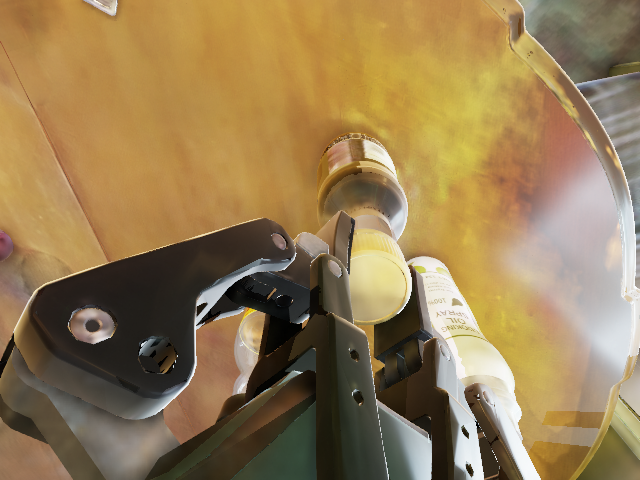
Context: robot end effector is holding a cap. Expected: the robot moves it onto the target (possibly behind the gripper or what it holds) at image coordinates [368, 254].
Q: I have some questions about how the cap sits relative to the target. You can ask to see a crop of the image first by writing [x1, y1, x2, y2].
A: [270, 210, 410, 350]
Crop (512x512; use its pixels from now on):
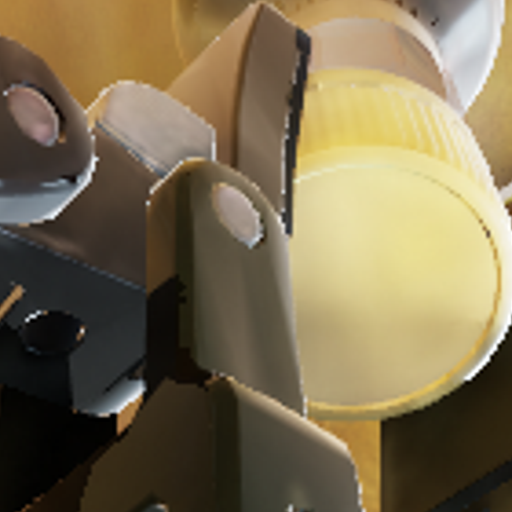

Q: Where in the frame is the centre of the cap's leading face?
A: [338, 204]

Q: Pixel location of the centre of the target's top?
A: [361, 163]

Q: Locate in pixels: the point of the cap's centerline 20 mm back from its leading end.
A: [355, 294]

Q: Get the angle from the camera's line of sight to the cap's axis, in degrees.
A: 27 deg

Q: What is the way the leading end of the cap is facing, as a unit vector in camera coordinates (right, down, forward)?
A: [0.03, -0.38, 0.93]

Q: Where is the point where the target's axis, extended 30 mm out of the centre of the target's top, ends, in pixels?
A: [384, 286]

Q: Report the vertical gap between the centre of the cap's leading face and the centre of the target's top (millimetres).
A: 15.2 mm

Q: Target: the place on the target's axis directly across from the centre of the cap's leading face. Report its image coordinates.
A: [372, 219]

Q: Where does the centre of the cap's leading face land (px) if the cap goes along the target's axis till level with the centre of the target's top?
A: [330, 149]

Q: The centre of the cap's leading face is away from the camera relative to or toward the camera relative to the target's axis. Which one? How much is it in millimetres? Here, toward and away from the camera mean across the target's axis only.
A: Toward, 2.5 mm

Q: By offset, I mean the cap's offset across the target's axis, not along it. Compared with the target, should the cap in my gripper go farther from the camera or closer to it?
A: It should go farther from the camera.
